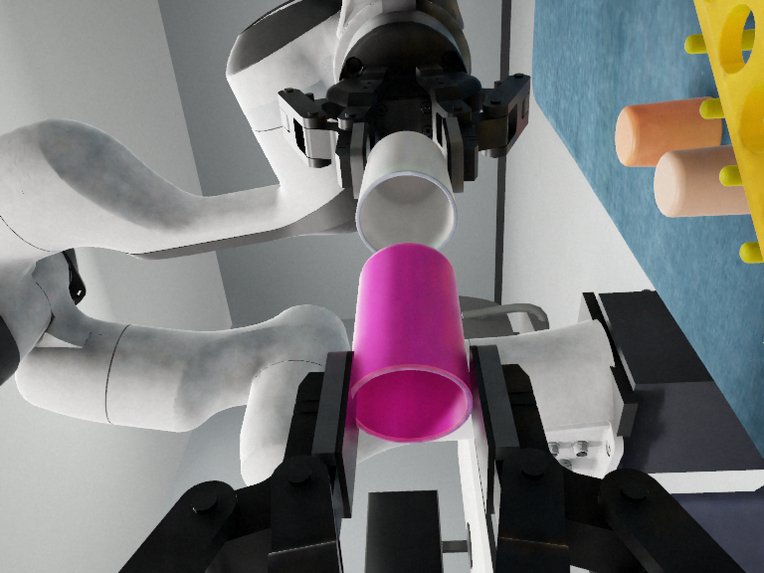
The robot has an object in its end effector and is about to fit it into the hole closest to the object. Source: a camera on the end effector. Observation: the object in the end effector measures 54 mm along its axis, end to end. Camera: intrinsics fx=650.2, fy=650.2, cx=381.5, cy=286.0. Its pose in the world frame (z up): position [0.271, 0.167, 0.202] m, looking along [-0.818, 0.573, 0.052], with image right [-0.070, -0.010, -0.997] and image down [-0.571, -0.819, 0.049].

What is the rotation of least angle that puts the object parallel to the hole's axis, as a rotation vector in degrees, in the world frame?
[0, 0, 11]

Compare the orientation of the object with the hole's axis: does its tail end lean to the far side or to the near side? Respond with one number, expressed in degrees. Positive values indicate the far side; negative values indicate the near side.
+11

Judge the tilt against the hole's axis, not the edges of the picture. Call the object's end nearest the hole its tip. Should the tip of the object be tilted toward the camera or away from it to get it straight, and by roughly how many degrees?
Away from the camera, 11°

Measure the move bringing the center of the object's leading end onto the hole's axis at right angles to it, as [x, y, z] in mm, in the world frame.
[3.4, 1.5, -0.5]

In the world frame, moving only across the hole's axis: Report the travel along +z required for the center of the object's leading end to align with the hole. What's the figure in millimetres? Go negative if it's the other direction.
-1

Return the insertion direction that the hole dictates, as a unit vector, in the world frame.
[-0.40, 0.92, 0.01]

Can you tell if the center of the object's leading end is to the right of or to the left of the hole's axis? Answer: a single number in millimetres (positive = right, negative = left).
-1

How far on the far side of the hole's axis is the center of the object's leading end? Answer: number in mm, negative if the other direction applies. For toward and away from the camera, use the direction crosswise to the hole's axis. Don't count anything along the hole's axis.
+4

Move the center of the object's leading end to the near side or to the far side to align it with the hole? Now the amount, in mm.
Near side, 4 mm
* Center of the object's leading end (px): [407, 273]
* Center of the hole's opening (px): [406, 219]
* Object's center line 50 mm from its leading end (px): [412, 402]
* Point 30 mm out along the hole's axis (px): [408, 260]
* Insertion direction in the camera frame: [0.01, -0.52, 0.85]
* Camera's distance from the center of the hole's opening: 23.1 cm
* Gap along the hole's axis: 31 mm
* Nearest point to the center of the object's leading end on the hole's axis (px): [408, 263]
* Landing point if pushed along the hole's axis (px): [405, 228]
